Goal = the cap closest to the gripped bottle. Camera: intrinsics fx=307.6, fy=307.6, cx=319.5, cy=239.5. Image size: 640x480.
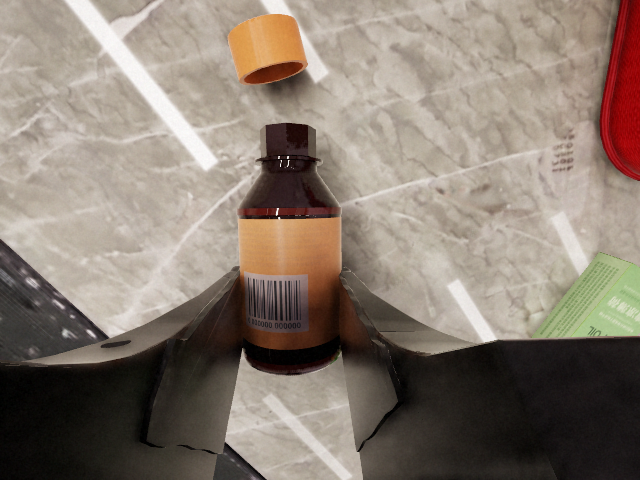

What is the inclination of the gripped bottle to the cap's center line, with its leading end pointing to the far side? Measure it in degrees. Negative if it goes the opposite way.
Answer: 10
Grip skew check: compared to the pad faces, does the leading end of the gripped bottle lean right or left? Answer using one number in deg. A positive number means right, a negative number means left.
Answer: 0
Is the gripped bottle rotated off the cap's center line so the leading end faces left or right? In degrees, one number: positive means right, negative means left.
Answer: 14
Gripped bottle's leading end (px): (288, 129)
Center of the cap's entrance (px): (273, 73)
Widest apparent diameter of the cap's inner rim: 61 px
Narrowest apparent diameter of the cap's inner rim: 16 px
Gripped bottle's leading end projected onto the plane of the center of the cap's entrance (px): (272, 72)
